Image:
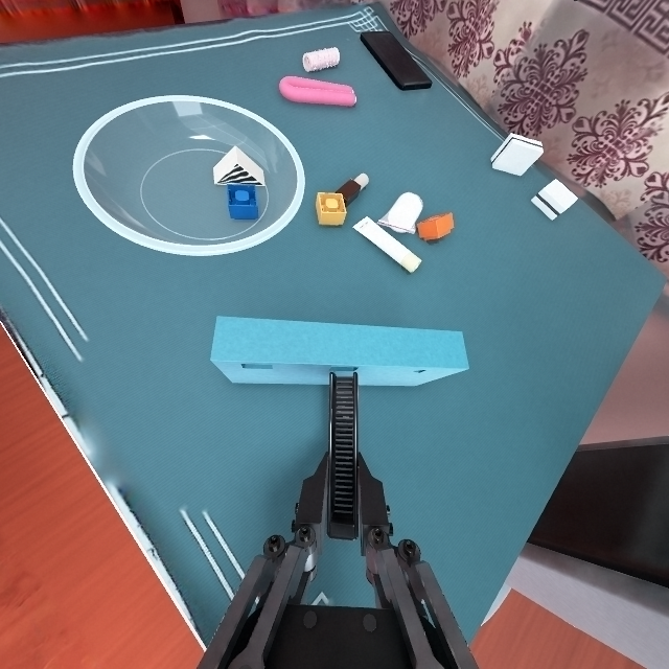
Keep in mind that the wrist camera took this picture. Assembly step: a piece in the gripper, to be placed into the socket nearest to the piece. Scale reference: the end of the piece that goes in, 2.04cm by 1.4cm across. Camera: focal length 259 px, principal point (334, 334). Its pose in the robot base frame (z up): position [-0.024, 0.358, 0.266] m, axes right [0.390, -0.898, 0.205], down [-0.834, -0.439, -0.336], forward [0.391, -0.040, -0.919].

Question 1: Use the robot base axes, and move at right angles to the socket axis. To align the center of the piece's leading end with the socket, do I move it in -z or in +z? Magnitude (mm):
Unclear from this view: somewhere between 12.0 mm -z and 1.0 mm -z. A closer look or another angle would help.

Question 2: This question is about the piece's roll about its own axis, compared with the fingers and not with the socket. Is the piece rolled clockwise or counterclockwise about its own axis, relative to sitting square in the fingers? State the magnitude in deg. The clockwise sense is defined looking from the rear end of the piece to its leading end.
counterclockwise, 6°

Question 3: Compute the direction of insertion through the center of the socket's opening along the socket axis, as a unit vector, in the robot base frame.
[0.91, 0.41, 0.00]

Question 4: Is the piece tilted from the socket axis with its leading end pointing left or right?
right

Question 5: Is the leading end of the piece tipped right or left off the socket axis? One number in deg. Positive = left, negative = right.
-2

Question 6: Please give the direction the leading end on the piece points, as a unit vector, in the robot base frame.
[0.91, 0.40, 0.10]

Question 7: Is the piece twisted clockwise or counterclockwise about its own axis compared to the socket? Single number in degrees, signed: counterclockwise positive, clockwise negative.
20

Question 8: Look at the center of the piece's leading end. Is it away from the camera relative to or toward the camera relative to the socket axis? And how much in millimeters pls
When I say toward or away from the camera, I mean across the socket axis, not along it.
Unclear from this view: somewhere between 15.0 mm toward and 1.0 mm away. A closer look or another angle would help.

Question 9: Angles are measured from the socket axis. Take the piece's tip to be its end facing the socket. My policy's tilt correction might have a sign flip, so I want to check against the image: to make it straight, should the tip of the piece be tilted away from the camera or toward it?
The tip should be tilted away from the camera.

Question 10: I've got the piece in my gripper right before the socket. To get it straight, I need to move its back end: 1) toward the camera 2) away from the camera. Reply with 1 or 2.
1

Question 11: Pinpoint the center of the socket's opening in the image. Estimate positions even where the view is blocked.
(343, 369)

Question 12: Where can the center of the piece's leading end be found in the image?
(344, 372)

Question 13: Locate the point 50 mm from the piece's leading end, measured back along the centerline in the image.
(343, 443)

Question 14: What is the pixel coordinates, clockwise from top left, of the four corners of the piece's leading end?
(329, 371), (357, 371), (358, 373), (332, 373)

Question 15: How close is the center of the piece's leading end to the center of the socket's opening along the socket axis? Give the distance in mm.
3.5 mm

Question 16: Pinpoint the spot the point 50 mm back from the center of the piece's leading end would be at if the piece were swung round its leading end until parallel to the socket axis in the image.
(346, 444)

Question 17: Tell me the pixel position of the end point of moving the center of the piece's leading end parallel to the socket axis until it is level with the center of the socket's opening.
(344, 368)
